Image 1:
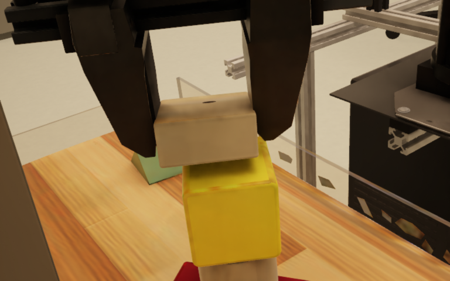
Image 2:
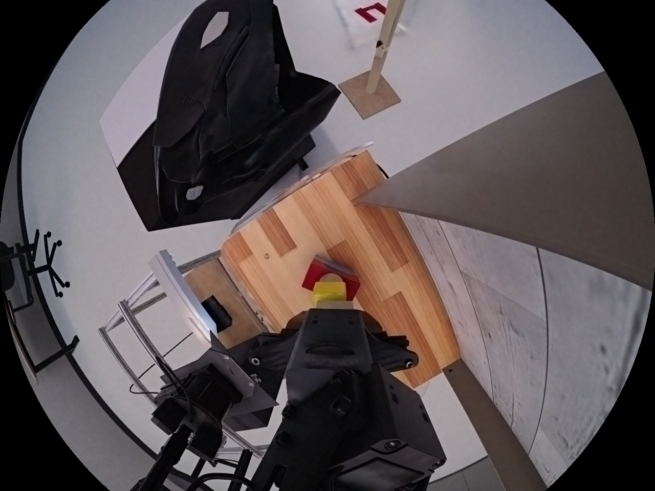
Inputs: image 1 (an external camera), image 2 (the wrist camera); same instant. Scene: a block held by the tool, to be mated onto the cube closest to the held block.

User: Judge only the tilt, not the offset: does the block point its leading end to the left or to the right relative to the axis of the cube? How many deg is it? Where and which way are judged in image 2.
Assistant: Left, 0.7°
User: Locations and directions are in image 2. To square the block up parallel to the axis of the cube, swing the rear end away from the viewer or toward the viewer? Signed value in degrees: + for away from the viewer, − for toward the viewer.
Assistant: -11.3
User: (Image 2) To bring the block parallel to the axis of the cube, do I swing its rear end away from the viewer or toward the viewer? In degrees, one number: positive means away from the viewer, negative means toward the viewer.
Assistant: -11.3
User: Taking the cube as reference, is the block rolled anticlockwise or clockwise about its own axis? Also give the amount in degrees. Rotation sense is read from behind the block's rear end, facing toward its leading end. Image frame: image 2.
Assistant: Anticlockwise, 0.2°
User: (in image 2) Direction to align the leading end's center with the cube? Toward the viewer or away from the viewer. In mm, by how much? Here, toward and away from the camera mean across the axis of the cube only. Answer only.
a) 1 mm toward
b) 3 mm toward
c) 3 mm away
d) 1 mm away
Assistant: b
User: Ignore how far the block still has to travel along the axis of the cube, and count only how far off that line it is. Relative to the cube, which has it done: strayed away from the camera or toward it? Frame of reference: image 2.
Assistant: away
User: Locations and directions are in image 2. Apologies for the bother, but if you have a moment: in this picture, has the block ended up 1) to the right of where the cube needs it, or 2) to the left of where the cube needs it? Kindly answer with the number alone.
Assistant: 1
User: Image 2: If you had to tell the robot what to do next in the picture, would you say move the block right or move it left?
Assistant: I'd say move it left.
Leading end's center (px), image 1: (209, 148)
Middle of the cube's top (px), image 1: (226, 160)
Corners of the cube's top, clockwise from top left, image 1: (183, 143), (264, 134), (276, 180), (182, 191)
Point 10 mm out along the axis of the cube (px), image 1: (223, 133)
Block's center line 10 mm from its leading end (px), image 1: (205, 118)
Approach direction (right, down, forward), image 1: [0.09, 0.87, 0.48]
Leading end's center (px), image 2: (334, 314)
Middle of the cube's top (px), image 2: (329, 309)
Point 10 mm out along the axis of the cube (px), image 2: (328, 314)
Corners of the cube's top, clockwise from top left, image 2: (312, 292), (345, 293), (344, 324), (313, 323)
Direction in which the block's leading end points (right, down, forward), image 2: [0.05, -0.36, 0.93]
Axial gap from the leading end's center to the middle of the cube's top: 3 mm
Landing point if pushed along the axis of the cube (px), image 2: (334, 312)
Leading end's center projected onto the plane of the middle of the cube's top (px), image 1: (210, 157)
